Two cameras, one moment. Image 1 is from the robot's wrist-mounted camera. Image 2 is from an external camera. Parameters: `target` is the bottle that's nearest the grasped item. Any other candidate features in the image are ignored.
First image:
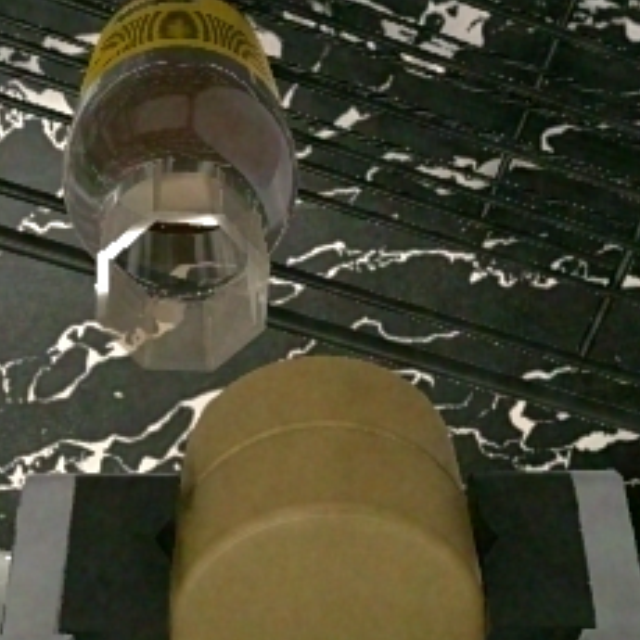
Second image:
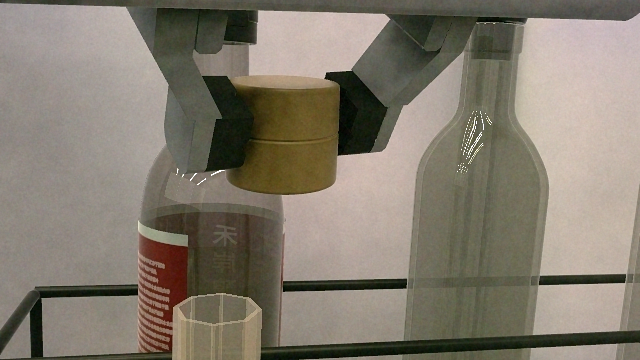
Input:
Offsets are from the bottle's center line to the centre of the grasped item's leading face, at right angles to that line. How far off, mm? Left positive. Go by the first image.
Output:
-14 mm

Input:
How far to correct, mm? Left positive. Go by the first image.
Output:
14 mm

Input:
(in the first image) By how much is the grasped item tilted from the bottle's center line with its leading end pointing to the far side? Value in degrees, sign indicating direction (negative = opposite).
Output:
-5

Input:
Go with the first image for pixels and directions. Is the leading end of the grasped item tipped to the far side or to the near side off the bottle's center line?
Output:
Near side

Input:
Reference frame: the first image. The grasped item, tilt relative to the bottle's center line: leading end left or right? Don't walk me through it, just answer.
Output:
Right

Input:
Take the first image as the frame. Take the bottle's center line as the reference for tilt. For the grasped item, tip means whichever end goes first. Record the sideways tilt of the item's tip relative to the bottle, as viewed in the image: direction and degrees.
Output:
Right, 4°

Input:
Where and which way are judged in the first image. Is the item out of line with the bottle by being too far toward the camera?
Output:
No

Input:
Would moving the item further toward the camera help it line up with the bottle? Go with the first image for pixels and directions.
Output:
Yes
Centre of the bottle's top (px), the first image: [182, 293]
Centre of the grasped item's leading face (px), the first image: [319, 469]
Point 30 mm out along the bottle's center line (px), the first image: [184, 392]
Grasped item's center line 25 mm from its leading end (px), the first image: [328, 628]
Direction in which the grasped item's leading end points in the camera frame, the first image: [-0.04, -0.46, 0.89]
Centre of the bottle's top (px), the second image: [217, 308]
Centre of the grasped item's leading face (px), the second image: [281, 179]
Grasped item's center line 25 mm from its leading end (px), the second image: [283, 85]
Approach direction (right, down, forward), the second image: [-0.05, 0.99, 0.16]
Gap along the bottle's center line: 36 mm
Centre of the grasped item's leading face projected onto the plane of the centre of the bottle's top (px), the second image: [275, 308]
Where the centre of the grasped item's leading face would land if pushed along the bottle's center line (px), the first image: [291, 336]

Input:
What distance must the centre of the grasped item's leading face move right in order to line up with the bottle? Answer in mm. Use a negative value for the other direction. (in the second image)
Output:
-16

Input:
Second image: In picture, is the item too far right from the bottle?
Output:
Yes
